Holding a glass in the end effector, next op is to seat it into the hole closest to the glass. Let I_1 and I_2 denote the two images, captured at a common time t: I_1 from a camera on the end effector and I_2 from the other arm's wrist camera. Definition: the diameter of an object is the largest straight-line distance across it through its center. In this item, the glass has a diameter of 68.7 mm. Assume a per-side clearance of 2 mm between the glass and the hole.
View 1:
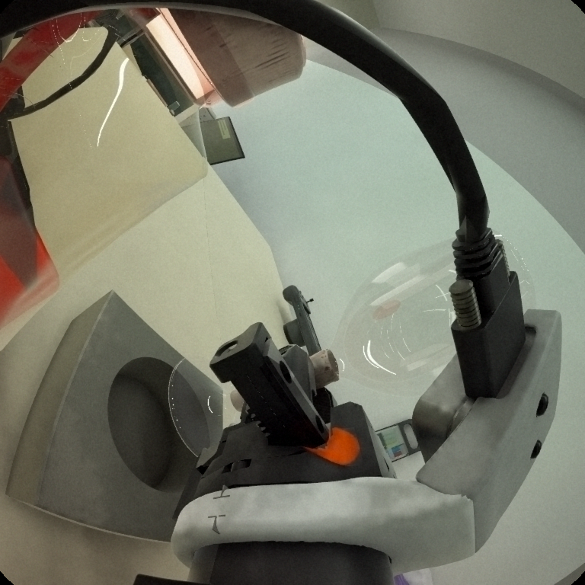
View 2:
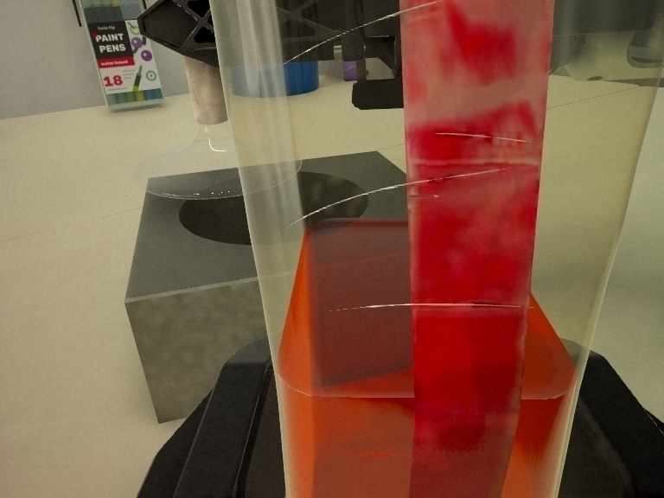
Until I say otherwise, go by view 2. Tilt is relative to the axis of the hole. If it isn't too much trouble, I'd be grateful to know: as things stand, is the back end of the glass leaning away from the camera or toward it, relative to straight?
Toward
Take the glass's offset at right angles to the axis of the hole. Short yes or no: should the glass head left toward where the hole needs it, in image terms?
No
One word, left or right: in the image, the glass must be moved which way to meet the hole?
right
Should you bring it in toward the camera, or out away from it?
In toward the camera
